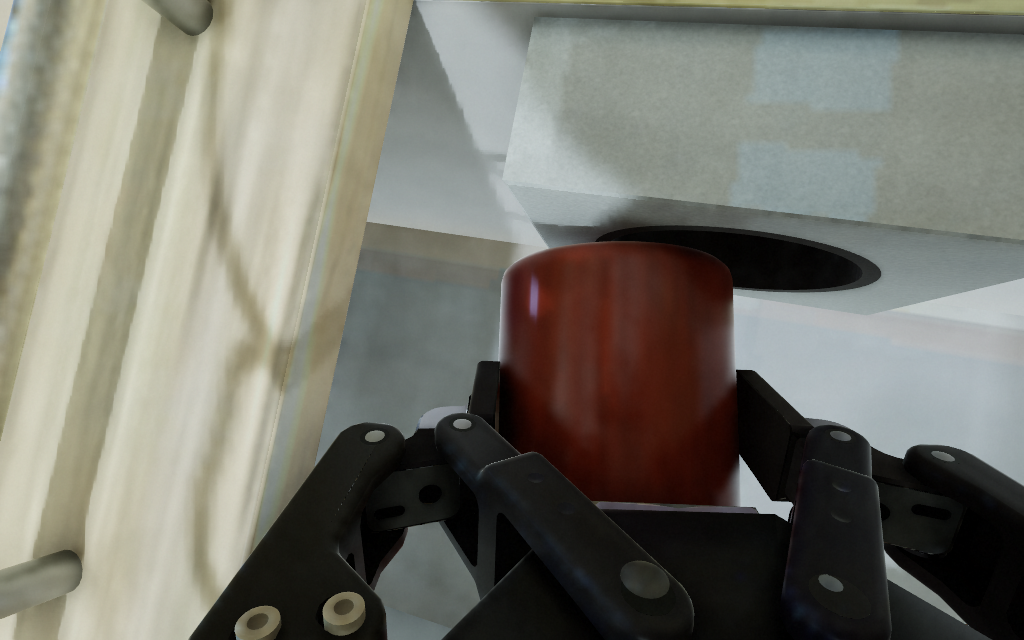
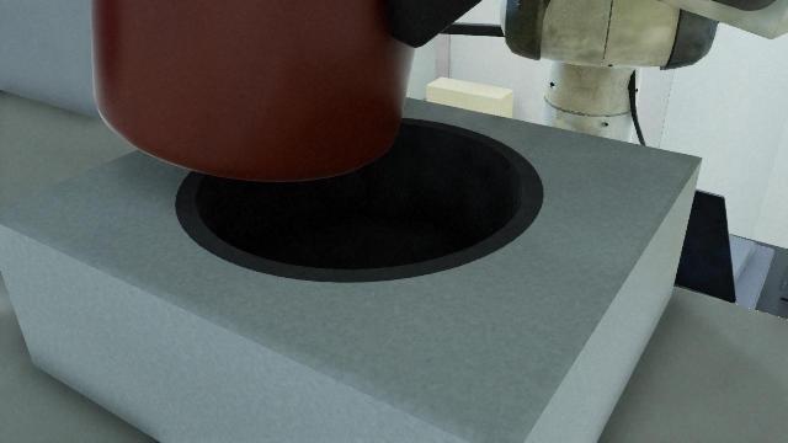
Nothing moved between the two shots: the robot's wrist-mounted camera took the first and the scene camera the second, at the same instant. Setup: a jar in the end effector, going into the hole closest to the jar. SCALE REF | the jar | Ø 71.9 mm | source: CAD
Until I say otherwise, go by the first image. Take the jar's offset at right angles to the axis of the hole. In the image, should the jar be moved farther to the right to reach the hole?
Yes
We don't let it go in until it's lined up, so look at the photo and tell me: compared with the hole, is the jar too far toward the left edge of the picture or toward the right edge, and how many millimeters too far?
Toward the left edge, 33.4 mm
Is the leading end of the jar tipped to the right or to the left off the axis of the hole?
left
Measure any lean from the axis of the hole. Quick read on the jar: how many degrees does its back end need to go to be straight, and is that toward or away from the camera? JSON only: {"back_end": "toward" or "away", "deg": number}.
{"back_end": "away", "deg": 4}
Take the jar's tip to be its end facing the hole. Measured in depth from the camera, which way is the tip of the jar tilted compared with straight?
Away from the camera
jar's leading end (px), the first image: [612, 272]
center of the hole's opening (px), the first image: [723, 264]
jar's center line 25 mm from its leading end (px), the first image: [612, 348]
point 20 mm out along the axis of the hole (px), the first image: [712, 326]
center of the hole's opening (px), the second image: [360, 180]
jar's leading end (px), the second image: [253, 117]
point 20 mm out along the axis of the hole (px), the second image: [357, 96]
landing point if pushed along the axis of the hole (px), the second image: [256, 147]
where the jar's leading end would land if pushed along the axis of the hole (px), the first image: [616, 248]
